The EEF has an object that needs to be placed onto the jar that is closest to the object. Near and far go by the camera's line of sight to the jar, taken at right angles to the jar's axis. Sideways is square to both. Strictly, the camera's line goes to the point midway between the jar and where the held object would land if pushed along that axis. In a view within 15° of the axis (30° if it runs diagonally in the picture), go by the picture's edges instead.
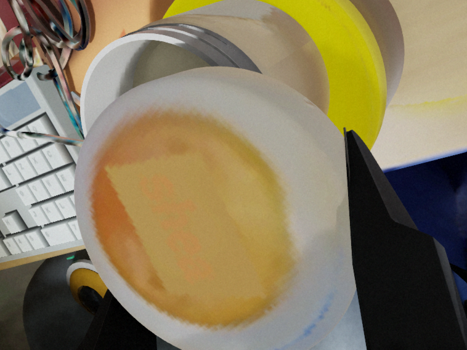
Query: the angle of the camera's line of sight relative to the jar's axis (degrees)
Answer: 43.3 degrees

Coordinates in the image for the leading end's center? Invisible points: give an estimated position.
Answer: (226, 207)

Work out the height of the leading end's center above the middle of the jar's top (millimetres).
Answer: 11 mm

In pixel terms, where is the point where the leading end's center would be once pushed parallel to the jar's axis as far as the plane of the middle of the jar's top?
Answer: (246, 186)

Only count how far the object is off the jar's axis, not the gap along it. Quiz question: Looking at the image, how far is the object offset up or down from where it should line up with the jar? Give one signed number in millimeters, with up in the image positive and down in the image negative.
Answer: -23 mm

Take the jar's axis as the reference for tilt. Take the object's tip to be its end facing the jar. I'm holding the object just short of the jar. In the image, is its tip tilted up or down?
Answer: Down

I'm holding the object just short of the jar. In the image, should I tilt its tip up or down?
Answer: Up

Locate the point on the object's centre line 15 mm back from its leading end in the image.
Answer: (199, 235)

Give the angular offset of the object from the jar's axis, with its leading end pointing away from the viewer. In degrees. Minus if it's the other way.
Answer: 8.1

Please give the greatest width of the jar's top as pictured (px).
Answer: 223 px

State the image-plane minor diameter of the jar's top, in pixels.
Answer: 162 px

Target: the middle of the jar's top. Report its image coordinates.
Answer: (164, 145)

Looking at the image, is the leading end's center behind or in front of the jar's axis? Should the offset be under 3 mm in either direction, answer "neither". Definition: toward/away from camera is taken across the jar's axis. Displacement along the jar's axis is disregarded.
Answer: in front

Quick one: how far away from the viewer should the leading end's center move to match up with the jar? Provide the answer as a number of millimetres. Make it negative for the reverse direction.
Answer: 13
